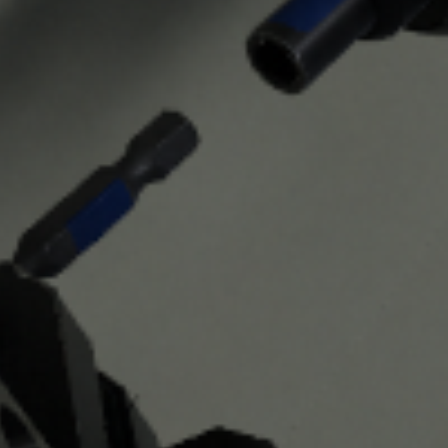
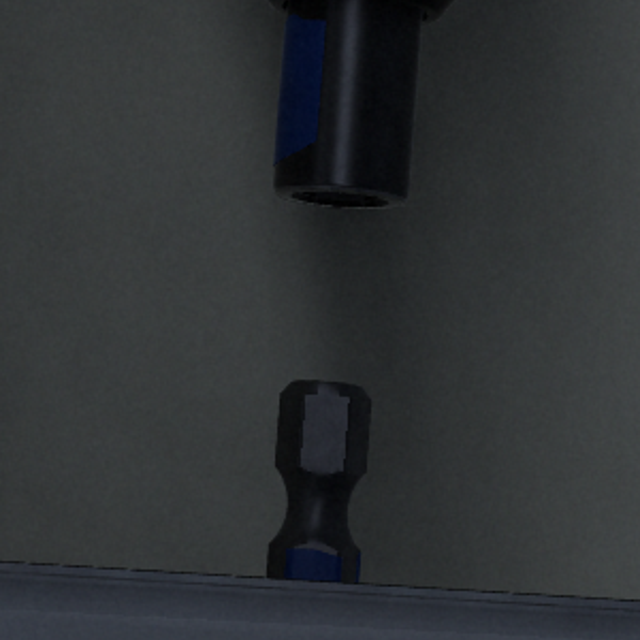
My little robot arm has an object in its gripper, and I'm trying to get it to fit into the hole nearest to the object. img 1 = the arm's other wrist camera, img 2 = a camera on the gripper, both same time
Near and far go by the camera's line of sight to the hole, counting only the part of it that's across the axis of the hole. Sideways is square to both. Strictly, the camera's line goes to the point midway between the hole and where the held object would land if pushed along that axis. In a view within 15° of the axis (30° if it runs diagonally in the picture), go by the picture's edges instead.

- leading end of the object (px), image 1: (183, 127)
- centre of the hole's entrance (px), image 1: (274, 63)
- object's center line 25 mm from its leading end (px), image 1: (44, 251)
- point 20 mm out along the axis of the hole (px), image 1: (171, 158)
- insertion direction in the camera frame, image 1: [0.69, -0.56, 0.47]
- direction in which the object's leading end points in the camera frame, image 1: [0.69, -0.56, 0.45]
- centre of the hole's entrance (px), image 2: (340, 199)
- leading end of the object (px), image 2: (327, 382)
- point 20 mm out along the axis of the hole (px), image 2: (319, 464)
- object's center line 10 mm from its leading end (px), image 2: (317, 512)
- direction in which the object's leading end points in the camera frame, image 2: [0.08, -1.00, 0.03]
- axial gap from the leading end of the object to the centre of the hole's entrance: 13.6 mm
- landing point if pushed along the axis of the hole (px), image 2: (341, 208)
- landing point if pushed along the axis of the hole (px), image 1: (251, 65)

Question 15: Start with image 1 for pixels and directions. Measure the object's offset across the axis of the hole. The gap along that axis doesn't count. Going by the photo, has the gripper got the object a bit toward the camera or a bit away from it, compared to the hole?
A bit away from the camera, 4.5 mm.

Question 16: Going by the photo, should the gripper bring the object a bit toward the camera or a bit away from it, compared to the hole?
A bit toward the camera, 4.5 mm.

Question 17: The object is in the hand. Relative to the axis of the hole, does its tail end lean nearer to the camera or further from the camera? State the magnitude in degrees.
further, 1°

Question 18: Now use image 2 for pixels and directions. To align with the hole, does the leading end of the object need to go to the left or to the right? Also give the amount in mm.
left, 0.1 mm

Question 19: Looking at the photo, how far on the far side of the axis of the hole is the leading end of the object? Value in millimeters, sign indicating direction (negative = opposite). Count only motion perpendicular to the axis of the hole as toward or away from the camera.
+4.9

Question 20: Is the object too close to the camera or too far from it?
Too far
